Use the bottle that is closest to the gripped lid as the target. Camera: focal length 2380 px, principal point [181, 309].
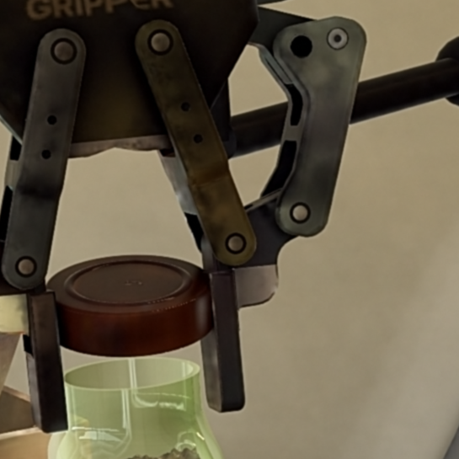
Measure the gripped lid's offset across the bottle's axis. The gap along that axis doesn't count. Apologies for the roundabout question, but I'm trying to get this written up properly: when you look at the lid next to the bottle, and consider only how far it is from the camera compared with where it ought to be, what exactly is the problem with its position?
It's too far from the camera
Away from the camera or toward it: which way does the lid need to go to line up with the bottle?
toward
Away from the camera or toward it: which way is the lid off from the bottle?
away
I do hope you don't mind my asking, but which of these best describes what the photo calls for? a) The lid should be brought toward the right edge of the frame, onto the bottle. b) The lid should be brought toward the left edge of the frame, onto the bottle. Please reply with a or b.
b
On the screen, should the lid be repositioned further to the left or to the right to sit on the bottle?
It should be repositioned further to the left.
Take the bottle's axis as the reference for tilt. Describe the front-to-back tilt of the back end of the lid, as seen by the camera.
Leaning toward the camera
